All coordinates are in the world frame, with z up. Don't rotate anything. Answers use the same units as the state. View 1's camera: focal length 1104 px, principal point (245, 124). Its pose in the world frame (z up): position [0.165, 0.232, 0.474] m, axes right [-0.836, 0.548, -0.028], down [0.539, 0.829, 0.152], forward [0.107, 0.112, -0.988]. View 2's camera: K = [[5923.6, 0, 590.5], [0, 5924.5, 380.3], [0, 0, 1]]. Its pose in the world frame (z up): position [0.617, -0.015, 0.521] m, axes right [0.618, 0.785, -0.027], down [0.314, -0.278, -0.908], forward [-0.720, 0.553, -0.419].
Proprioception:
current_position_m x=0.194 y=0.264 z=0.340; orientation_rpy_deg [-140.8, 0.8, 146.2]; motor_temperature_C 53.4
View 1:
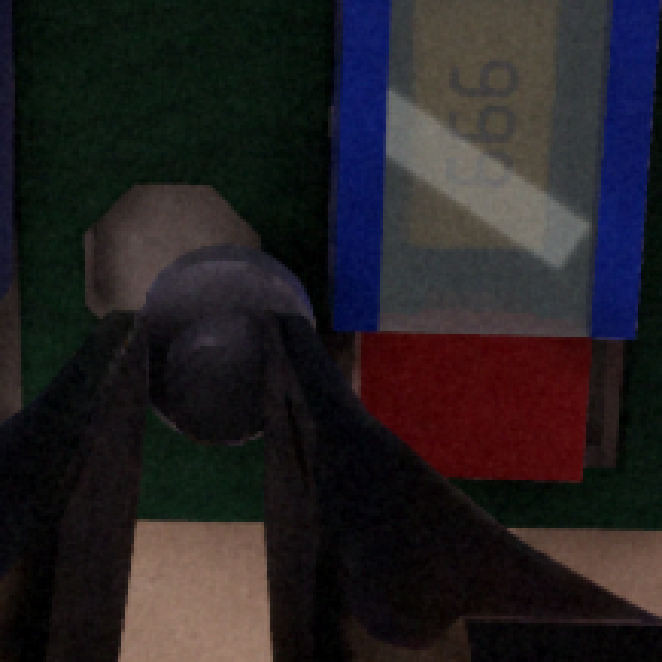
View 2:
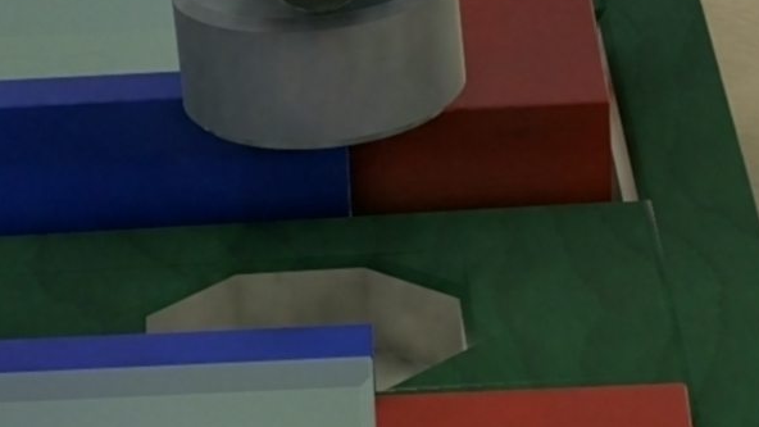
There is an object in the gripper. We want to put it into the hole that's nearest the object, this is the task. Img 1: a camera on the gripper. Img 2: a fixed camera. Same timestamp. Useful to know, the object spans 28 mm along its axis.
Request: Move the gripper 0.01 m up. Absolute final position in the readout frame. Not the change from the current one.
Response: x=0.194 y=0.264 z=0.350
